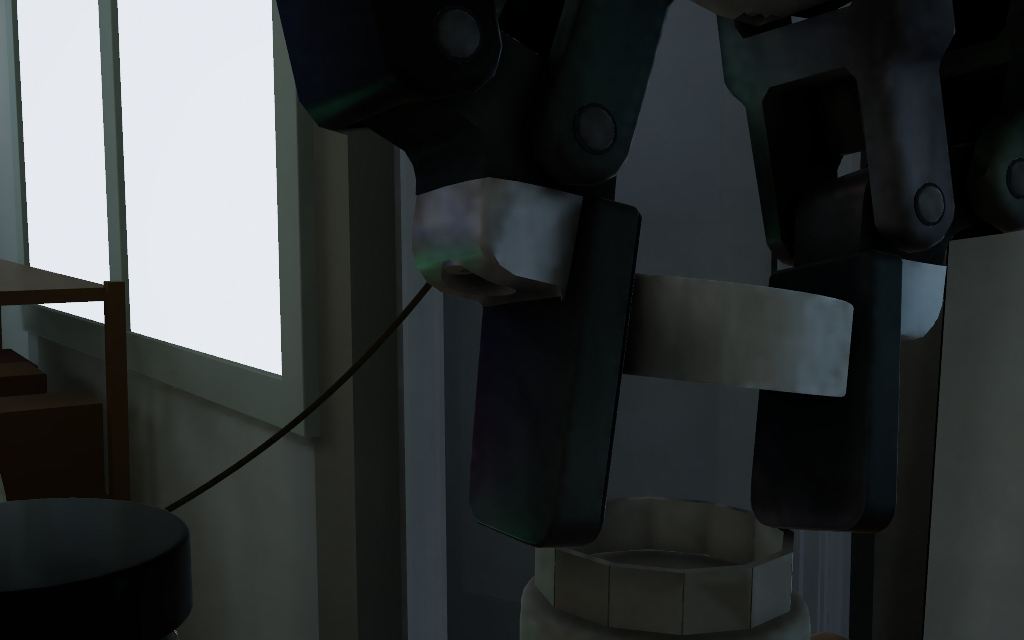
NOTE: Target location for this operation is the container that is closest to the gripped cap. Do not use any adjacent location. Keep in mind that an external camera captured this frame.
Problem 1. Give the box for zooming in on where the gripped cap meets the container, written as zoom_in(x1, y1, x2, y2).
zoom_in(444, 60, 1024, 640)
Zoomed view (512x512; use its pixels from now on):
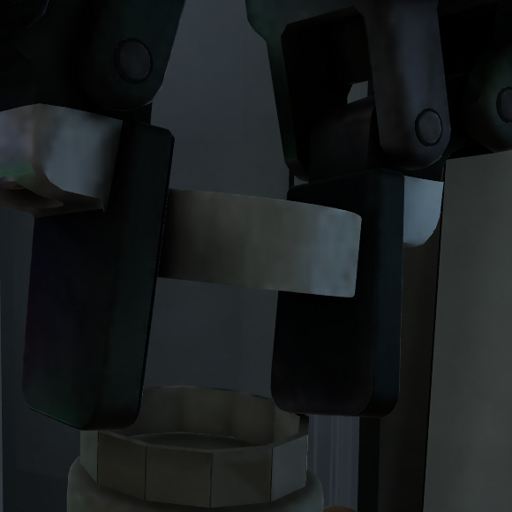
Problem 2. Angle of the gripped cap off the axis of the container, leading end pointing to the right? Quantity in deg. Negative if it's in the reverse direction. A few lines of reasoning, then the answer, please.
Leading end at (209, 281)
10 mm back along its center line: (216, 214)
If it were straight, that would be at (211, 214)
The difference has a component of 5.2 px to the right
At about 6.82 px/mm, that's 5.2 / 6.82 = 0.8 mm
Its top leans asin(0.8 / 10) = 5° that way, so its leading end points to the left
Answer: -5
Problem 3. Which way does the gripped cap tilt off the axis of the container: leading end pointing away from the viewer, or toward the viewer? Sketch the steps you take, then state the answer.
If it were straight, the gripped cap would be seen about 81° from end-on
It's seen about 90° from end-on
Its top leans 90 - 81 = 9° away from the viewer, so its leading end points toward the viewer
Answer: Toward
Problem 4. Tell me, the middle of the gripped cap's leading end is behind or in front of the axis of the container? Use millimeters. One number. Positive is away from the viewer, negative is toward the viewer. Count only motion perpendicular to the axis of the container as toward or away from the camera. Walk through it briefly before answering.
Leading end at (209, 281), container at (194, 415)
Gap along the axis ≈ 22.7 mm
Pushed straight on, it lands at (204, 429)
Its miss has a component of 14.0 px toward the viewer
Scale that way ≈ 1.91 px/mm
Offset = 14.0 / 1.91 = 7.3 mm
Answer: -7.3
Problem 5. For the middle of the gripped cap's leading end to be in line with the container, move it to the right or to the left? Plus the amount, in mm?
Left, 1.7 mm
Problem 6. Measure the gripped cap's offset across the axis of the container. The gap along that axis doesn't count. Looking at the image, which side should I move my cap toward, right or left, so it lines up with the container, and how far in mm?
Left, 1.7 mm
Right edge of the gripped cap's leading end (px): (353, 297)
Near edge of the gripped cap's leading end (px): (211, 283)
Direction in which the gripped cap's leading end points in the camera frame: [-0.11, 0.99, -0.03]
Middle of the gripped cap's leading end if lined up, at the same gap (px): (198, 273)
